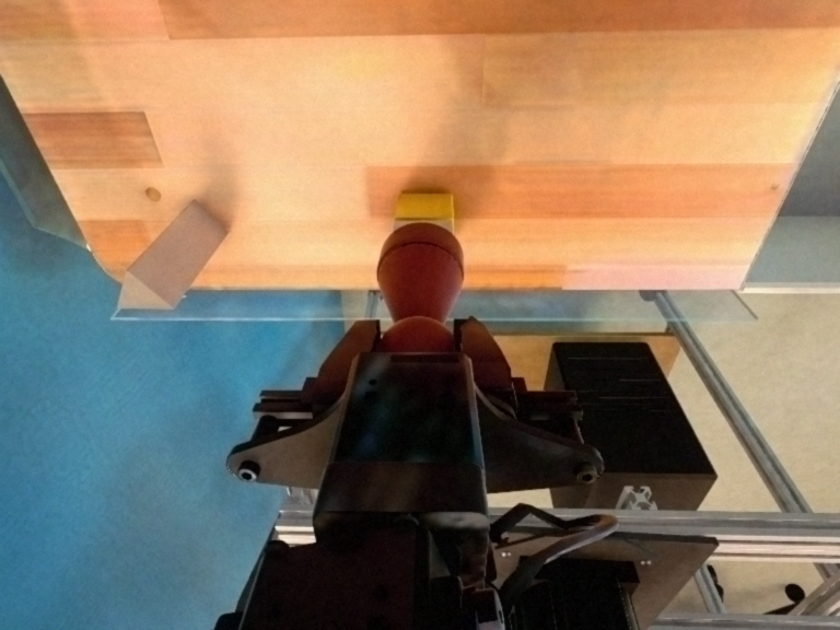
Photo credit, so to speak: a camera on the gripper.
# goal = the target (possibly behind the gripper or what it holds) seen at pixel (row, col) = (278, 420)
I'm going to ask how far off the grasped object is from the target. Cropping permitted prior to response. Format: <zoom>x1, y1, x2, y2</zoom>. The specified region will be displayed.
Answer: <zoom>320, 190, 510, 380</zoom>
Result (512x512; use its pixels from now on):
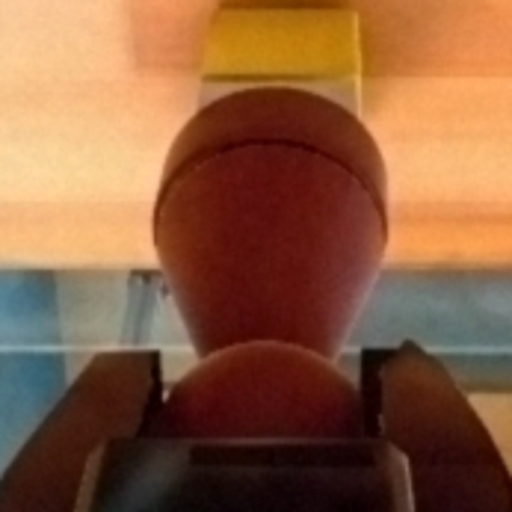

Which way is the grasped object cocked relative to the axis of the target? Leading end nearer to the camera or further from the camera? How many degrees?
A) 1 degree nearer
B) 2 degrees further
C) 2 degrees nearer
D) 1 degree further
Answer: B

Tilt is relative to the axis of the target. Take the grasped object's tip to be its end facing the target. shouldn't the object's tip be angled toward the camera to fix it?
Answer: yes

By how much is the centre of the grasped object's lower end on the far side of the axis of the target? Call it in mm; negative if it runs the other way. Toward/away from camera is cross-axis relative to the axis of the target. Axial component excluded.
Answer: 0
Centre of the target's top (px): (269, 238)
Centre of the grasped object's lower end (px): (270, 243)
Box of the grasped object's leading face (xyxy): [157, 143, 383, 334]
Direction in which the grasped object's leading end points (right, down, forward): [0.02, -0.59, 0.81]
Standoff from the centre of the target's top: 1 mm
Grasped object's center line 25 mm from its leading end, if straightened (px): (265, 333)
